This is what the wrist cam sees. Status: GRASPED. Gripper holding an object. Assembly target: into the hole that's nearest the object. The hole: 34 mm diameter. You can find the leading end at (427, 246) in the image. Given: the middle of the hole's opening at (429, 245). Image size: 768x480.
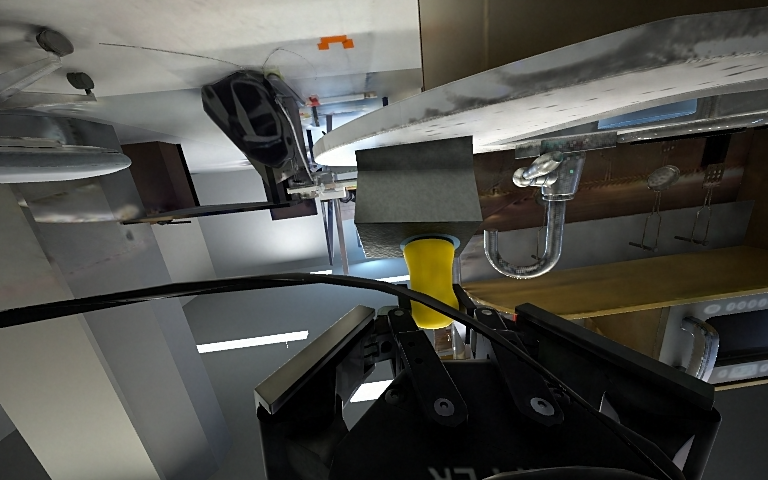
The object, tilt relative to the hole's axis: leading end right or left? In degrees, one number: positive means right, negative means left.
0

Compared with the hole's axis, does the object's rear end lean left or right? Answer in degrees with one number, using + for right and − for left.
0

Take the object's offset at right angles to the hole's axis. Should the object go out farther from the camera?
Yes

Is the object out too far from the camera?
No
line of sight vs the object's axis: 72°
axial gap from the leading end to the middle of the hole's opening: 3.2 mm
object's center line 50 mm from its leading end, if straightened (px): (433, 325)
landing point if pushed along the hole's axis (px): (427, 242)
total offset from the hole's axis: 7.2 mm
